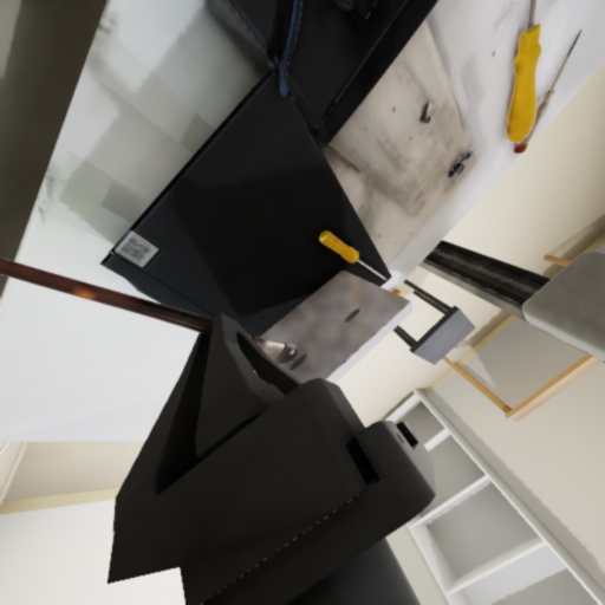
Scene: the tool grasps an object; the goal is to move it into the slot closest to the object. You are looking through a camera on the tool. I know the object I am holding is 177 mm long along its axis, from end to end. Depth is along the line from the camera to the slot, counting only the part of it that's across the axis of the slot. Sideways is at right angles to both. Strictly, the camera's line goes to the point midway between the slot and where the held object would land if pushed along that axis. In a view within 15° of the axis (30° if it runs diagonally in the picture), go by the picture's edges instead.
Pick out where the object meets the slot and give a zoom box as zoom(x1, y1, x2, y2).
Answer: zoom(220, 280, 340, 400)
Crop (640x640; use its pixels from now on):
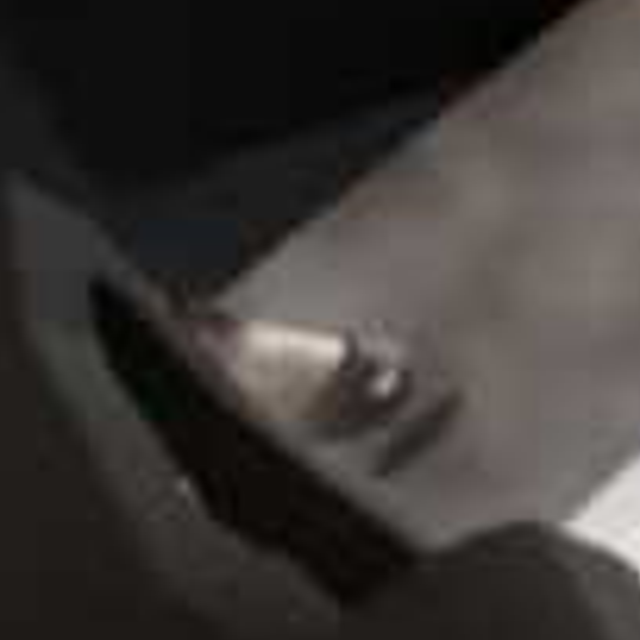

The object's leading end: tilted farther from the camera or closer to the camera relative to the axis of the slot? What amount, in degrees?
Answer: farther, 15°

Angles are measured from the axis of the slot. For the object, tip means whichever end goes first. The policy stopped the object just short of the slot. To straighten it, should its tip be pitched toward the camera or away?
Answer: Its tip should be pitched toward the camera.

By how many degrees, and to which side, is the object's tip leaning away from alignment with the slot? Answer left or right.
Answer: 15 degrees, right
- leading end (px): (401, 410)
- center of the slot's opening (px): (418, 436)
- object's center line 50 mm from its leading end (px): (237, 355)
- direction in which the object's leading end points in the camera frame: [0.43, 0.37, 0.82]
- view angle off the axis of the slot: 38°
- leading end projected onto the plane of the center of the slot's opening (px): (426, 440)
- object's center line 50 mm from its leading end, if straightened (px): (261, 240)
